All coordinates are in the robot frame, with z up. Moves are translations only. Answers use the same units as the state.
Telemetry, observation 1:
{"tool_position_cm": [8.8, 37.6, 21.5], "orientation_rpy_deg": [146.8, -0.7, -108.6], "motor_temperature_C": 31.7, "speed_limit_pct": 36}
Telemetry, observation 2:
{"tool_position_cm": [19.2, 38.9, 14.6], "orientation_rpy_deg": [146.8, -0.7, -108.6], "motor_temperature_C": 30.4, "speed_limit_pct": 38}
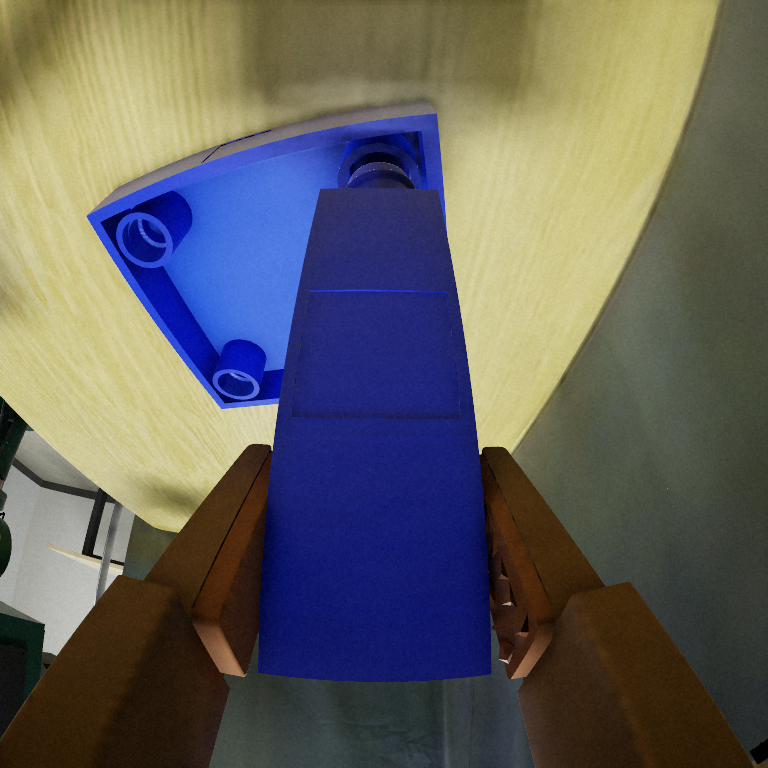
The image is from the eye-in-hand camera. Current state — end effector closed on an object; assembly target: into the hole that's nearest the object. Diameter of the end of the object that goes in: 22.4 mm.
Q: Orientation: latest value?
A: [146.8, -0.7, -108.6]

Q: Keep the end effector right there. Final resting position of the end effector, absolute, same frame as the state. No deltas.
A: [19.2, 38.9, 14.6]
